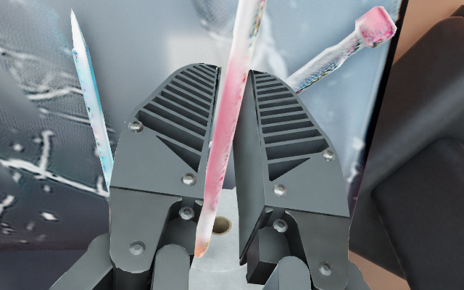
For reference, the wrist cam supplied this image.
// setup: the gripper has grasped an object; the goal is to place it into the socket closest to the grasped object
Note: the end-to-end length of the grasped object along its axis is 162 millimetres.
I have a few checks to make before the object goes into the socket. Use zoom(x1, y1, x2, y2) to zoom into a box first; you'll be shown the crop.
zoom(120, 170, 240, 290)
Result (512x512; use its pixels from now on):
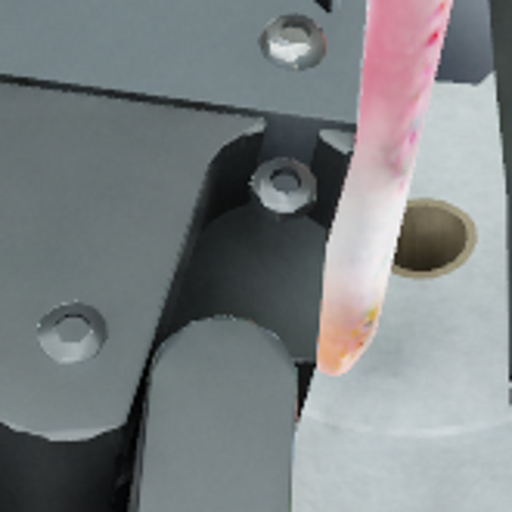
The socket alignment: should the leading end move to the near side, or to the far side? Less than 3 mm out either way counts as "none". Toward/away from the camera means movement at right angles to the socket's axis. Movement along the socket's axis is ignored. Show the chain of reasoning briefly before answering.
Leading end at (331, 360), socket at (422, 237)
Gap along the axis ≈ 4.8 mm
Pushed straight in, it lands at (334, 390)
Its miss has a component of 145.9 px to the near side
Scale that way ≈ 7.28 px/mm
Offset = 145.9 / 7.28 = 20.0 mm
Final answer: Far side
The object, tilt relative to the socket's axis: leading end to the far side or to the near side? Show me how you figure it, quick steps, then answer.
If it were straight, the object would be seen about 38° from end-on
It's seen about 45° from end-on
Its back end leans 45 - 38 = 7° to the far side, so its leading end points to the near side
Final answer: Near side
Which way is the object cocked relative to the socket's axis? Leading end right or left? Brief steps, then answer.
Leading end at (331, 360)
30 mm back along its center line: (381, 129)
If it were straight, that would be at (314, 152)
The difference has a component of 67.6 px right
At about 10.89 px/mm, that's 67.6 / 10.89 = 6.2 mm
Its back end leans asin(6.2 / 30) = 12° that way, so its leading end points left
Final answer: Left
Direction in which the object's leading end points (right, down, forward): [-0.19, 0.85, 0.49]
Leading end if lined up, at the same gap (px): (422, 208)
